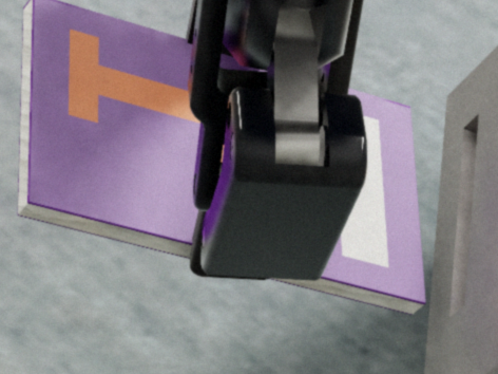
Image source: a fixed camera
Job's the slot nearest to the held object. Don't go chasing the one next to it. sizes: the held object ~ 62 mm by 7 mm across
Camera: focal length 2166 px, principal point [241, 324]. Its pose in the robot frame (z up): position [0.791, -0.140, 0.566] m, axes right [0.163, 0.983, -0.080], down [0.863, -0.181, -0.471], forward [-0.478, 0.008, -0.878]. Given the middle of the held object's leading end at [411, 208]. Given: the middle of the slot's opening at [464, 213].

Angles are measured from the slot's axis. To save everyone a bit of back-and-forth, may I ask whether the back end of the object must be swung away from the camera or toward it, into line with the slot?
Away
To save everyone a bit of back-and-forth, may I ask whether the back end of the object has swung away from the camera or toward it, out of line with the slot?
Toward
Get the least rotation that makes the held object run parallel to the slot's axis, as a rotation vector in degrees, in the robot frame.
[1, -5, -7]
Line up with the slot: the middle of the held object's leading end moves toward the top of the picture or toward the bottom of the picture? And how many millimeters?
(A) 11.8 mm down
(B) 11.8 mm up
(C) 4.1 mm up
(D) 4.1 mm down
C
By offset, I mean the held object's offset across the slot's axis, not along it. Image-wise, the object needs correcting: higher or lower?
Higher
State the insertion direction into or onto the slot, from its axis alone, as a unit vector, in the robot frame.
[0.27, 0.82, -0.51]
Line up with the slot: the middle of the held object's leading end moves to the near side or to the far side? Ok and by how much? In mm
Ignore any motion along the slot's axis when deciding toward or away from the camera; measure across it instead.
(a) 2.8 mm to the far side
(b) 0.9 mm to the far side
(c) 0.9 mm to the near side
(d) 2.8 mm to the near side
d
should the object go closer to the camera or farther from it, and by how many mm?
closer to the camera, 2.8 mm
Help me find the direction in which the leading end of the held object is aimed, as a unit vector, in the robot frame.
[0.12, 0.83, -0.55]
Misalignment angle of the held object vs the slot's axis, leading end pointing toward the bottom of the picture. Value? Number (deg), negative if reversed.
-5.5
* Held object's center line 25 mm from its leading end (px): [331, 186]
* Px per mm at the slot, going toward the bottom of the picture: 3.8
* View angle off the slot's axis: 66.8 degrees
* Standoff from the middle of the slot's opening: 13.5 mm
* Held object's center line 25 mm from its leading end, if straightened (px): [329, 175]
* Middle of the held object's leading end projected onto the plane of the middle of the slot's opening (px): [454, 225]
